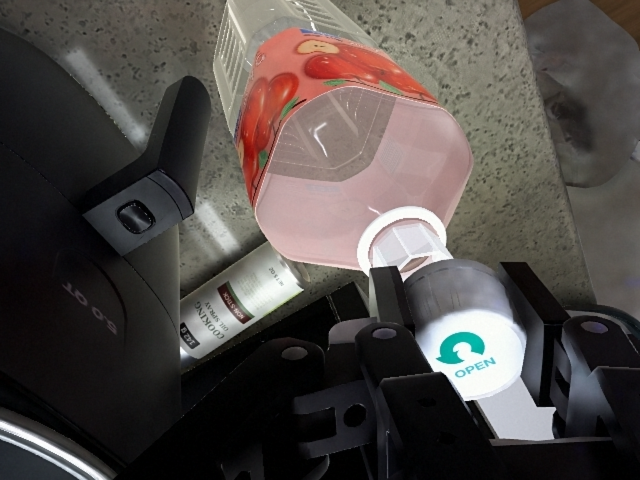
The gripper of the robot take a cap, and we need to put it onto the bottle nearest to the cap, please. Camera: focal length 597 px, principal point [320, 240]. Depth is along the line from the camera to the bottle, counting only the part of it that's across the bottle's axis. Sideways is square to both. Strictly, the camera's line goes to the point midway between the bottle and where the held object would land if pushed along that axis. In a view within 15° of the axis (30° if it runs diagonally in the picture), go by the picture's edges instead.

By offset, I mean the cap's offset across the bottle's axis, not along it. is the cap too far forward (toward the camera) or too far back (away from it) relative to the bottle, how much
too far forward, 15.2 mm
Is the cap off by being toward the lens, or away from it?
Toward the lens, 15.2 mm.
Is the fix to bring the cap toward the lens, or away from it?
Away from the lens, 15.2 mm.
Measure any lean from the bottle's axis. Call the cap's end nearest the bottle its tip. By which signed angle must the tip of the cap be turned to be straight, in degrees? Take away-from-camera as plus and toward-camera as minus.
-9°
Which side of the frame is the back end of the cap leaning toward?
Left
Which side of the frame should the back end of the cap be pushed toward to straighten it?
Right
